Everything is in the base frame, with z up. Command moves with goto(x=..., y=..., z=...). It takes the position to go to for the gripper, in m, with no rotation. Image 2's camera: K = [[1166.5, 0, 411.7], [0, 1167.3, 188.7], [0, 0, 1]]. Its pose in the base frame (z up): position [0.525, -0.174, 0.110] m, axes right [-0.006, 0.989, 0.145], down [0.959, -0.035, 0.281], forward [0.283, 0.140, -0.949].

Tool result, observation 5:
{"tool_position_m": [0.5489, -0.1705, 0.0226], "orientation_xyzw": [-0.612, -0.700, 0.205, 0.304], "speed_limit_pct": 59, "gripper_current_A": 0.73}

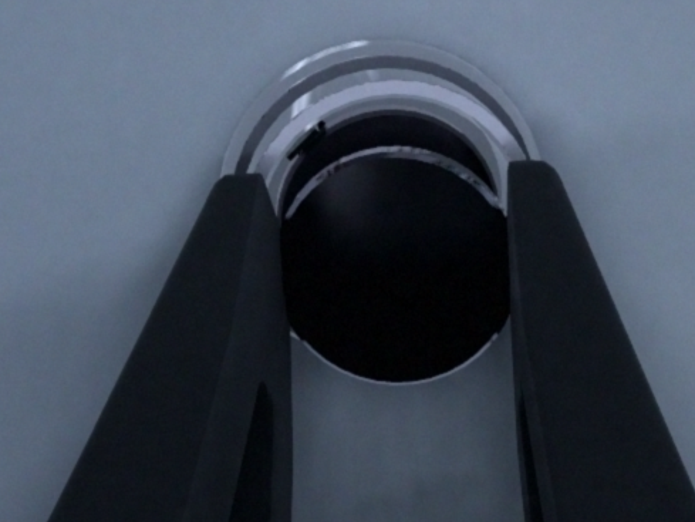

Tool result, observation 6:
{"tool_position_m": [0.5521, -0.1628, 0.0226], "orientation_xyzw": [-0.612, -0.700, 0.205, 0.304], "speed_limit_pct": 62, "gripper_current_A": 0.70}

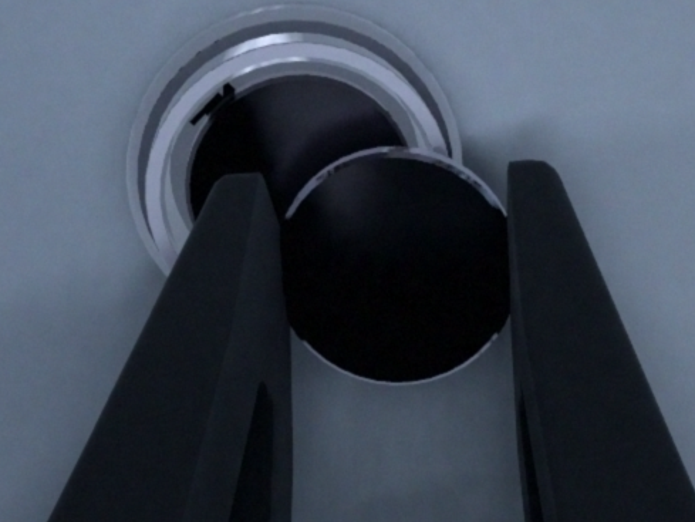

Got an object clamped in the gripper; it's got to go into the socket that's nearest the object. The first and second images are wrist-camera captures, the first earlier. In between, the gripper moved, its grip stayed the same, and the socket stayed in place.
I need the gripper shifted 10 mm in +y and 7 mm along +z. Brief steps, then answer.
Now at [0.5521, -0.1628, 0.0226]
Move by [0.0000, 0.0100, 0.0070]
x: 0.5521 + 0.0000 = 0.5521
y: -0.1628 + 0.0100 = -0.1528
z: 0.0226 + 0.0070 = 0.0296
So: goto(x=0.5521, y=-0.1528, z=0.0296)

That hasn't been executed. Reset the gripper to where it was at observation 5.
goto(x=0.5489, y=-0.1705, z=0.0226)
